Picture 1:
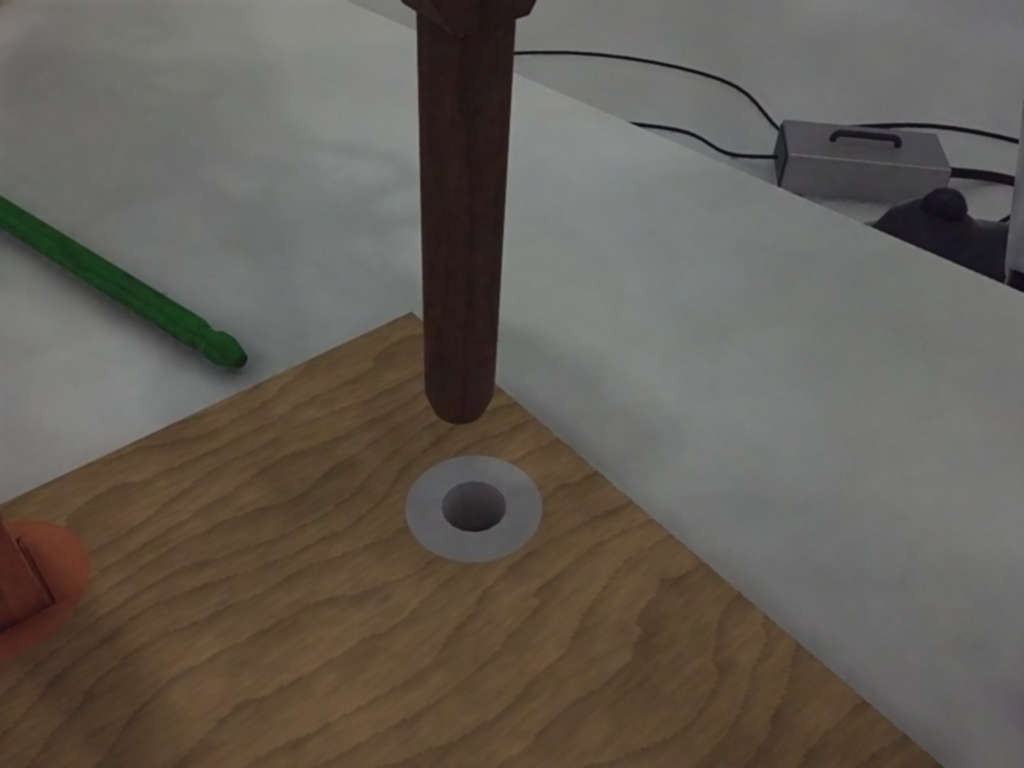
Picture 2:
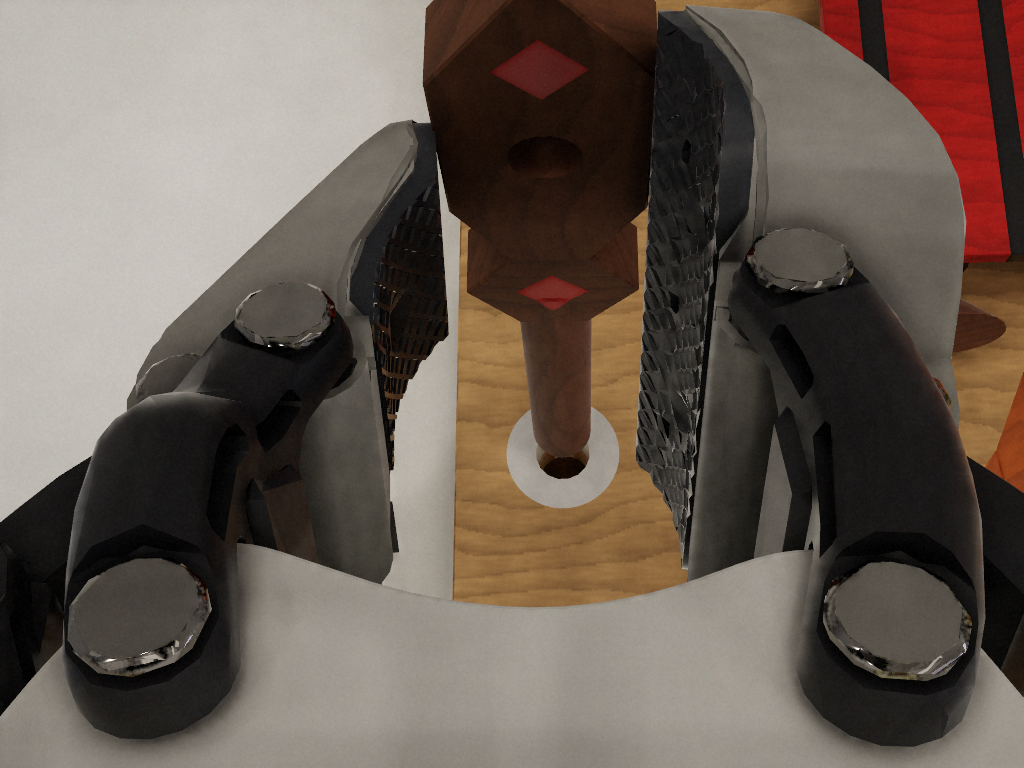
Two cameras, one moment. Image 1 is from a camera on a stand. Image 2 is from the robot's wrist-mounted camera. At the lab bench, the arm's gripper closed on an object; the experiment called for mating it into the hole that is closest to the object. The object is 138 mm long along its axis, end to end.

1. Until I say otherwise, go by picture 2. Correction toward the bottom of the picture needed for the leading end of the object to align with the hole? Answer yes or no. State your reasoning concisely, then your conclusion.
Bottom at [562, 436], hole at [562, 453]
Gap along the axis ≈ 22.9 mm
Pushed straight in, it lands at [565, 466]
Its miss has a component of 13.0 px toward the bottom of the picture
Scale that way ≈ 4.56 px/mm
Offset = 13.0 / 4.56 = 2.9 mm
Final answer: No

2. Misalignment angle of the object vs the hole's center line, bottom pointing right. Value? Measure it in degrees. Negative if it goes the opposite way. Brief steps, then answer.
Bottom at [562, 436]
50 mm back along its center line: [556, 330]
If it were straight, that would be at [554, 348]
The difference has a component of 2.3 px right
At about 6.39 px/mm, that's 2.3 / 6.39 = 0.4 mm
Its back end leans asin(0.4 / 50) = 0° that way
Final answer: 0

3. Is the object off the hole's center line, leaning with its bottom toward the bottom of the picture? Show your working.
Bottom at [562, 436]
50 mm back along its center line: [556, 330]
If it were straight, that would be at [554, 348]
The difference has a component of 18.4 px toward the top of the picture
At about 6.0 px/mm, that's 18.4 / 6.0 = 3.1 mm
Its back end leans asin(3.1 / 50) = 4° that way, so its bottom points toward the bottom of the picture
Final answer: Yes

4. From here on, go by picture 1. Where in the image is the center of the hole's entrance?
[473, 506]

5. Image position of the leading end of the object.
[459, 405]

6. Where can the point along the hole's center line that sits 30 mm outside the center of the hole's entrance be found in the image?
[472, 380]

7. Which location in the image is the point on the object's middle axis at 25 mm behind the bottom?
[461, 284]

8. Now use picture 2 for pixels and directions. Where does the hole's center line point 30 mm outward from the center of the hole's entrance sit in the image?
[558, 411]

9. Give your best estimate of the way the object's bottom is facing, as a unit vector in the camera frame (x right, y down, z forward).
[0.06, 0.37, 0.93]

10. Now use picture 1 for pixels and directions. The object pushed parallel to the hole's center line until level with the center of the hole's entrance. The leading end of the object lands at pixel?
[461, 497]
